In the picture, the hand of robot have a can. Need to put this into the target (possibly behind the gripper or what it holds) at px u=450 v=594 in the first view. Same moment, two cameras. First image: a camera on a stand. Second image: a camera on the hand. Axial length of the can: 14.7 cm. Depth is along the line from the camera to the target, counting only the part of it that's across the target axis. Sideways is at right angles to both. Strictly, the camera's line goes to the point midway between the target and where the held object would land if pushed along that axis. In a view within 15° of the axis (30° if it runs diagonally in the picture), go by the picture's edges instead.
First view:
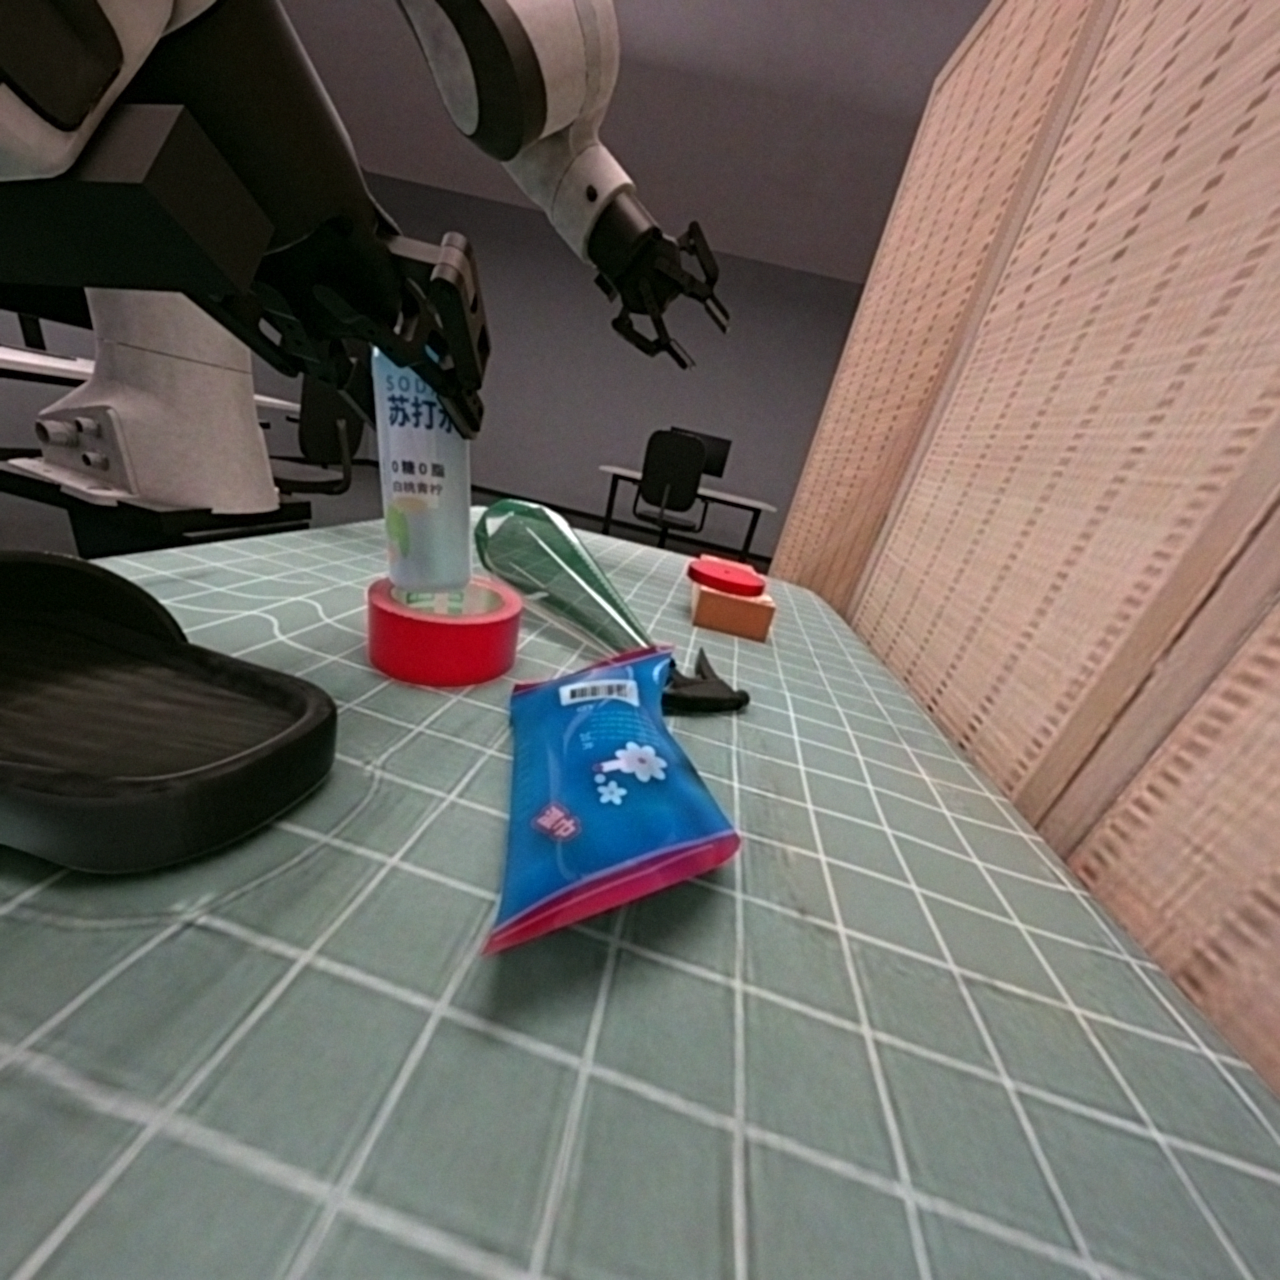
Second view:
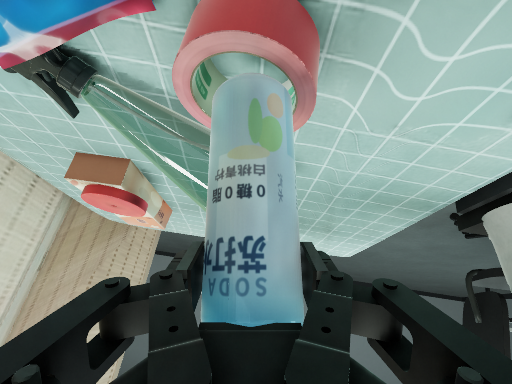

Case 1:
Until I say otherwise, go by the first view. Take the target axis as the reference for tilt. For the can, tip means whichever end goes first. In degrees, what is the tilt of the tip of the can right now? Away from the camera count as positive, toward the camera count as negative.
-9°

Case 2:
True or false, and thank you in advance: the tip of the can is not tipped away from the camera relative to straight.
True

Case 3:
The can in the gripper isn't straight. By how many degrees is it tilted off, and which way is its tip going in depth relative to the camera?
9°, tip toward the camera

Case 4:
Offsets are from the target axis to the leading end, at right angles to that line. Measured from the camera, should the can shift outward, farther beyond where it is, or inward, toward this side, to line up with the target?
Outward

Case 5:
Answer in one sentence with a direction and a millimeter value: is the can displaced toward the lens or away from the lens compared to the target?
It is displaced 6 mm toward the lens.

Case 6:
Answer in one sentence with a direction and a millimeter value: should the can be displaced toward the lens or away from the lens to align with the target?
It should be displaced 6 mm away from the lens.

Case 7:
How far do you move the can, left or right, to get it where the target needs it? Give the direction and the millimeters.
11 mm right

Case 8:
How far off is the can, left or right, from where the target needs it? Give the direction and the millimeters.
11 mm left

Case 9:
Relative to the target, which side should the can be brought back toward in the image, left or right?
Right

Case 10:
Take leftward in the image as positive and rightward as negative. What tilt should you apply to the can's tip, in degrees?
5°

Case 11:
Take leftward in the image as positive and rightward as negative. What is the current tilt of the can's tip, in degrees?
-5°

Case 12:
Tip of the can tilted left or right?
Right
